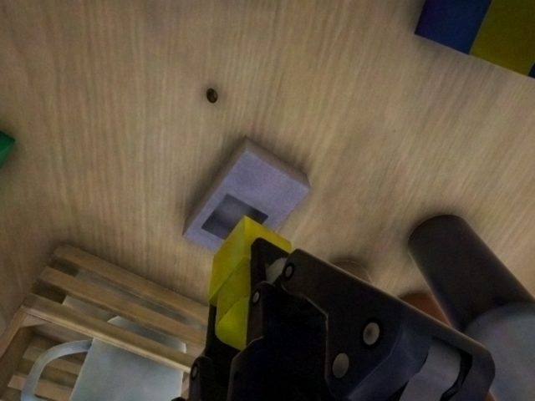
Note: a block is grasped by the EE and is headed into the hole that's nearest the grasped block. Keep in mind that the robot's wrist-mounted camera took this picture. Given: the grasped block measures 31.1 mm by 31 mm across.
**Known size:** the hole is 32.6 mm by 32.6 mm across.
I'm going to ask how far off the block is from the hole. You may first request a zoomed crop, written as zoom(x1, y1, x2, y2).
zoom(180, 140, 370, 330)
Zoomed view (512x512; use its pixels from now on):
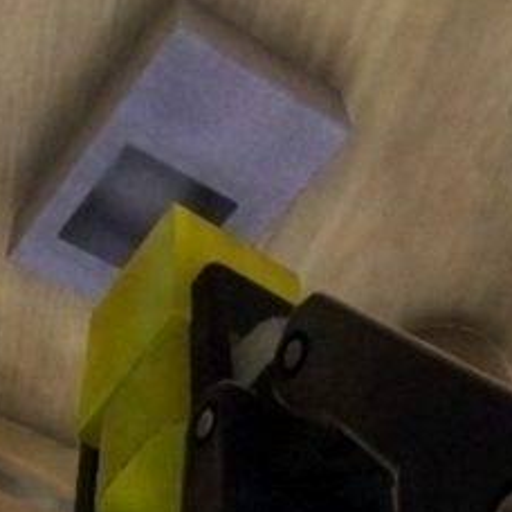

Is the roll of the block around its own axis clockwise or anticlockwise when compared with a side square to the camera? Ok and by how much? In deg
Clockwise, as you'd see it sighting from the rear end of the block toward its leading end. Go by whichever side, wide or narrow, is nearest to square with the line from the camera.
36 degrees clockwise

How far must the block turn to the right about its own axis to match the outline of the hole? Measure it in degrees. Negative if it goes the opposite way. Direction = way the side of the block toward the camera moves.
0

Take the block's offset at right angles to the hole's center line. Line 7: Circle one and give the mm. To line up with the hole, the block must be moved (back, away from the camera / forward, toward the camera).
Back, away from the camera, 11.4 mm

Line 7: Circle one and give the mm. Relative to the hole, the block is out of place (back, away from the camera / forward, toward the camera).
Forward, toward the camera, 11.4 mm

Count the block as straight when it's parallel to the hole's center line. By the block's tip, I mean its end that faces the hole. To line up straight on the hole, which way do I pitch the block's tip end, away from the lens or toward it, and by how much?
Toward the lens, 7°

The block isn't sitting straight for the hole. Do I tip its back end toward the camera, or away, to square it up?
Away

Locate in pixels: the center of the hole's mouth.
[147, 220]

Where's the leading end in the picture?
[194, 294]

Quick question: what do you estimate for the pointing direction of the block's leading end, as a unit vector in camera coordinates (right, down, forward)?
[-0.06, -0.43, 0.90]

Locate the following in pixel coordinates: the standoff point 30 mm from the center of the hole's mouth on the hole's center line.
[145, 300]

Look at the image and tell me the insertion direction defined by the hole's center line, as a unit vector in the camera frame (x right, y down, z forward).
[-0.06, -0.53, 0.84]

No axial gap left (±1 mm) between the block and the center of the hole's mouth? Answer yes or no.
No

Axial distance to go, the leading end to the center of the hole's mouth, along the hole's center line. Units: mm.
42.2 mm

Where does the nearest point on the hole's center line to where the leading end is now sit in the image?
[144, 337]

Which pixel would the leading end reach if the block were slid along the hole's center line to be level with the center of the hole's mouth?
[190, 181]
